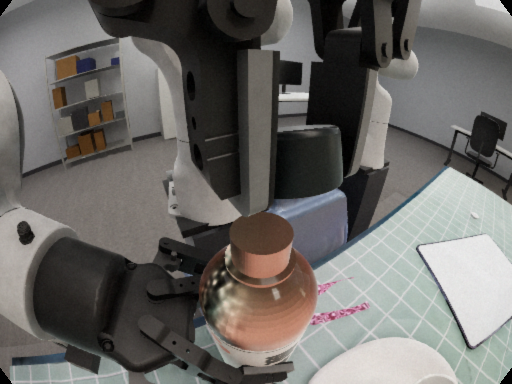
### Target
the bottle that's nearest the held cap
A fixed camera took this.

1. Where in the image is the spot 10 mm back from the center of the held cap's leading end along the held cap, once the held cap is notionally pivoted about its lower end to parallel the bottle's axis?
(297, 151)
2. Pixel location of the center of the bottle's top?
(261, 230)
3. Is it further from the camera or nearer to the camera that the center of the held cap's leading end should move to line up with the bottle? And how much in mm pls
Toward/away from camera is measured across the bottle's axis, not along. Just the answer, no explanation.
Further, 2.6 mm
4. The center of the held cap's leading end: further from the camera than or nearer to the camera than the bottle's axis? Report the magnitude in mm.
Nearer, 2.6 mm
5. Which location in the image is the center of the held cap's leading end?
(293, 181)
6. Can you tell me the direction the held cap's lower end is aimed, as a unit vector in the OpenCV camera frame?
[0.13, 0.94, 0.32]
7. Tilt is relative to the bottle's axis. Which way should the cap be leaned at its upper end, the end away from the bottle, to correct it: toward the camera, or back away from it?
Toward the camera
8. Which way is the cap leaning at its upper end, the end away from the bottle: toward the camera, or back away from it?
Back away from it
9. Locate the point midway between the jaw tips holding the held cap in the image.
(292, 161)
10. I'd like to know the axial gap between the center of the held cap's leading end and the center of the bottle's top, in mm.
24.1 mm
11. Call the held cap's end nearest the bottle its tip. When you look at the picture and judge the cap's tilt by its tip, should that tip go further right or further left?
The tip should go further left.
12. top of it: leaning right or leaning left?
left
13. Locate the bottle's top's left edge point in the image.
(229, 227)
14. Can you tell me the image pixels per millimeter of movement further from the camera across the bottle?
1.7
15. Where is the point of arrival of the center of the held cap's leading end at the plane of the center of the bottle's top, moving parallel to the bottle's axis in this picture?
(286, 237)
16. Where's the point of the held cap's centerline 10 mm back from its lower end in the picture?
(291, 149)
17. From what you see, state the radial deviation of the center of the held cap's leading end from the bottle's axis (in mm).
10.1 mm
